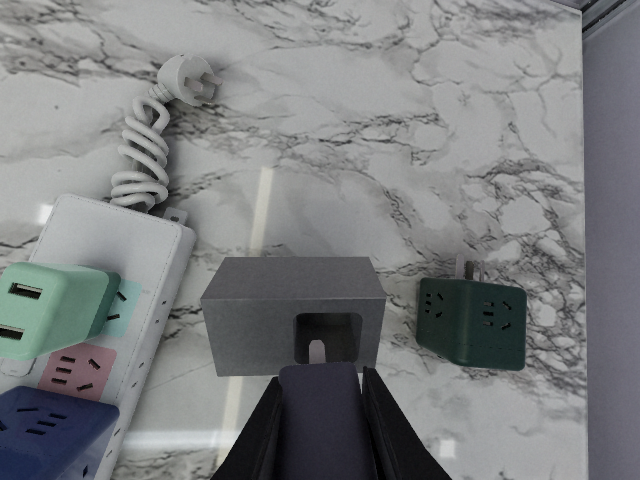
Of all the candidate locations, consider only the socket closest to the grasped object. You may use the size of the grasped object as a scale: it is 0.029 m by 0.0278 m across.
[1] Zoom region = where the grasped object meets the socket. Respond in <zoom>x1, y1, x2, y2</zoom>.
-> <zoom>170, 170, 480, 480</zoom>
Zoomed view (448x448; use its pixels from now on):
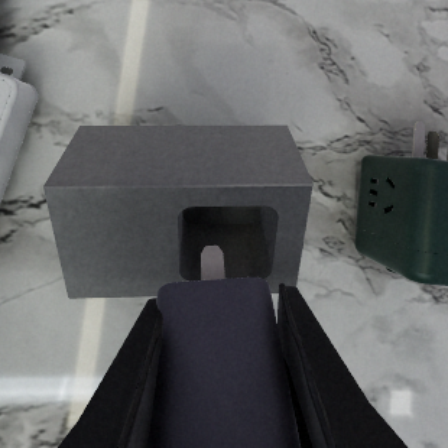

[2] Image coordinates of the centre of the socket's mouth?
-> [227, 245]

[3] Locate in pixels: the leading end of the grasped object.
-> [212, 261]

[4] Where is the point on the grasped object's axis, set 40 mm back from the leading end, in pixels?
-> [220, 431]

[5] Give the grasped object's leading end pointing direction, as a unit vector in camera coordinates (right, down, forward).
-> [-0.05, -0.48, 0.87]

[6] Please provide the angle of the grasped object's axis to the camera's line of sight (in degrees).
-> 52°

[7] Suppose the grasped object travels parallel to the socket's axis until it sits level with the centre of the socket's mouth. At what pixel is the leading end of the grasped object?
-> [211, 232]

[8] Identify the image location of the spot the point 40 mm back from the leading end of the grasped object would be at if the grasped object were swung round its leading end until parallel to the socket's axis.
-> [218, 424]

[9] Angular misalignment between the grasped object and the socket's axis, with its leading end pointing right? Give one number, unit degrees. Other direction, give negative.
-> 0

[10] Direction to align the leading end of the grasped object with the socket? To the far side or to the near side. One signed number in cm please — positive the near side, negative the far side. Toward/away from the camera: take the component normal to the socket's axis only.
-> -0.64

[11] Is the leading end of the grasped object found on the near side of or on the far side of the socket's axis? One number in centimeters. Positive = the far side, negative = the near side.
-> -0.64

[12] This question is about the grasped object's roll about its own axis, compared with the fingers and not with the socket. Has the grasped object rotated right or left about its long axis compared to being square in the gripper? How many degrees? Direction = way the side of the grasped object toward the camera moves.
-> left, 1°

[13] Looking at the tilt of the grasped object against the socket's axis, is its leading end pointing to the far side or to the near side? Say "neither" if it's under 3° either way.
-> near side

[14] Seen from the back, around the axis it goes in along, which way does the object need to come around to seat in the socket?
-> Clockwise
